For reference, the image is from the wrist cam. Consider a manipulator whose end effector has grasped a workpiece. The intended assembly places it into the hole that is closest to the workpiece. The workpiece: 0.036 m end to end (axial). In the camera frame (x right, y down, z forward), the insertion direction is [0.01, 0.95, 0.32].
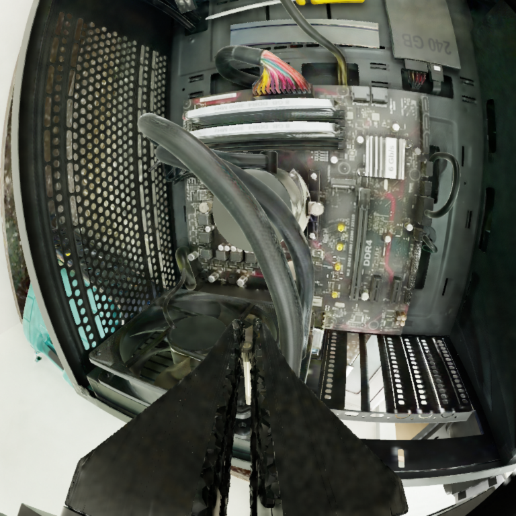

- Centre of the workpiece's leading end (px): (249, 403)
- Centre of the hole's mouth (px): (240, 403)
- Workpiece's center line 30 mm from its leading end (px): (247, 356)
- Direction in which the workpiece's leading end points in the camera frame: [0.02, 0.95, 0.32]
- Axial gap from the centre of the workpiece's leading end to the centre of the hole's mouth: 8.9 mm
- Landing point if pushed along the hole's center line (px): (250, 413)
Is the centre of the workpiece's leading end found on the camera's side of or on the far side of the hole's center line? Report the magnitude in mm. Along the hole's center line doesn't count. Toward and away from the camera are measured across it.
Camera's side, 7.3 mm
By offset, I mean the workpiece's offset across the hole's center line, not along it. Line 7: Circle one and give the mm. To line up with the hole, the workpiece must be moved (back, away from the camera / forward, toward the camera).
Back, away from the camera, 7.3 mm
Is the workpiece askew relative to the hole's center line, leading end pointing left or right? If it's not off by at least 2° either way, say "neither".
neither
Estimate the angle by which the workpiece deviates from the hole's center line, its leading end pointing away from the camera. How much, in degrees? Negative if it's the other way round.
0
